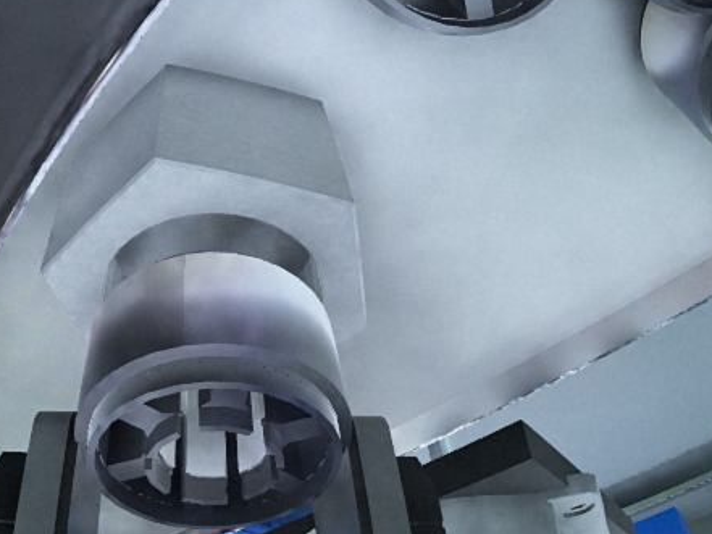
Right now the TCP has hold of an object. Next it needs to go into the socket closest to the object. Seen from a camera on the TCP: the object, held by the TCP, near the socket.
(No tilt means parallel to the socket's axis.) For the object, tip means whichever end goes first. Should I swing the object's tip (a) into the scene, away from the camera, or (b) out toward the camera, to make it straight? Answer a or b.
b

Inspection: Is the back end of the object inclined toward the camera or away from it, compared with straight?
The back end is inclined 8° toward the camera.

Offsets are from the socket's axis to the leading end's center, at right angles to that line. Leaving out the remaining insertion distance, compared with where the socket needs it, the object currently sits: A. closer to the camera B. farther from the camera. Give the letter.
A

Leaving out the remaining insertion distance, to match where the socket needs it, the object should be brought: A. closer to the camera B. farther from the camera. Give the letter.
B

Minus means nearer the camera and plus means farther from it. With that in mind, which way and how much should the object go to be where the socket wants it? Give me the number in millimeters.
+4 mm
